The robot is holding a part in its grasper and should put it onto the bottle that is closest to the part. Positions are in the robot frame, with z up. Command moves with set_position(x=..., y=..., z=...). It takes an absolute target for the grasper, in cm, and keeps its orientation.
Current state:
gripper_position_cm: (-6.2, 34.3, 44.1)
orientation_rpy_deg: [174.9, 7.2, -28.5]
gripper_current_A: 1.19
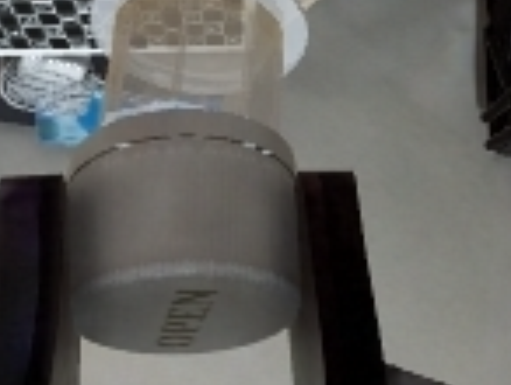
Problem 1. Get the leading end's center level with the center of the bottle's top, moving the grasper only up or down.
set_position(x=-6.2, y=34.3, z=43.7)
